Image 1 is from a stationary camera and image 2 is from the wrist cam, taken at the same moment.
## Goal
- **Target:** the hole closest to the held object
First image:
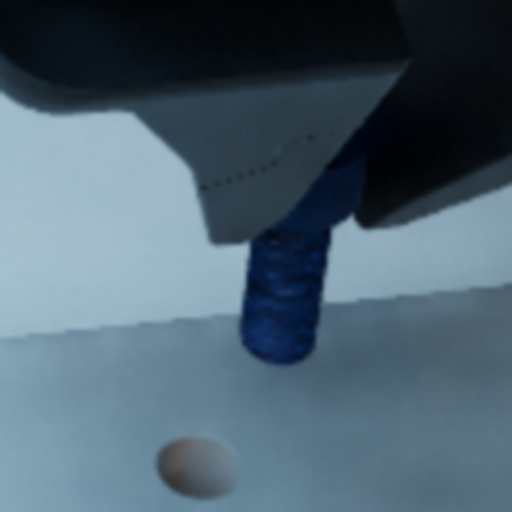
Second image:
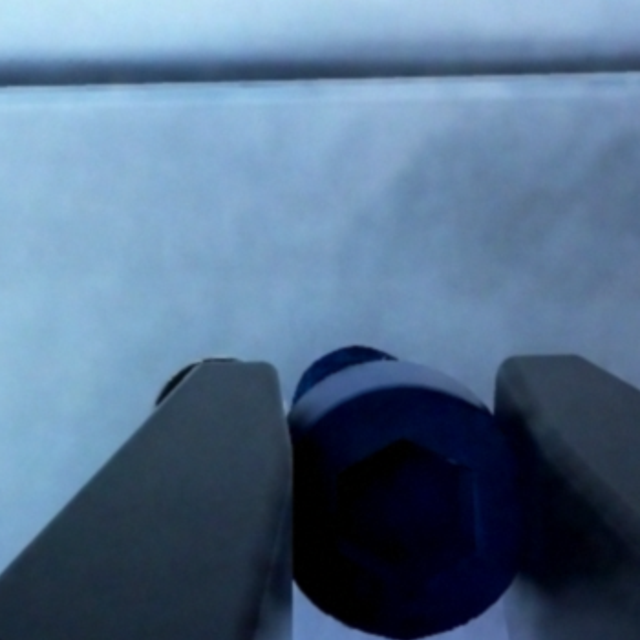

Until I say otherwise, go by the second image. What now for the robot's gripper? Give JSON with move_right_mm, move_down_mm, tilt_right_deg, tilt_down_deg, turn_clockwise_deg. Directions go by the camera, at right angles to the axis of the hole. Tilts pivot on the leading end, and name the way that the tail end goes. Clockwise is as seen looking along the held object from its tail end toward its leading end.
{"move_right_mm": -7.7, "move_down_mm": 3.5, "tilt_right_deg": 1, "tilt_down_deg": 0, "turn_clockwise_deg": 0}
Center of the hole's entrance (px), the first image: (199, 466)
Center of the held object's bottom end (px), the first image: (276, 338)
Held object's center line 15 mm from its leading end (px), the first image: (291, 229)
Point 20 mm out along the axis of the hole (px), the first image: (218, 328)
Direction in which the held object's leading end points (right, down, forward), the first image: [0.03, 0.77, 0.63]
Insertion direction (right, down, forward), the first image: [0.01, 0.78, 0.63]
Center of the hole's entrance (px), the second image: (220, 425)
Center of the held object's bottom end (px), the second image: (356, 409)
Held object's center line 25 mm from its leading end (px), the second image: (398, 501)
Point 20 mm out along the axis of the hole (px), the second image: (232, 486)
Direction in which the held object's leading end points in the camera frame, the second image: [0.02, -0.06, 1.00]
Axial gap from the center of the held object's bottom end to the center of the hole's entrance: 14.4 mm
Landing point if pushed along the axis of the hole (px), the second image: (334, 373)
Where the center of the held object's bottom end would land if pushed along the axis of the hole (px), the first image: (261, 435)
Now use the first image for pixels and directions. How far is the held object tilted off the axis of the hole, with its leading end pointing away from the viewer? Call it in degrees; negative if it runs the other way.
1
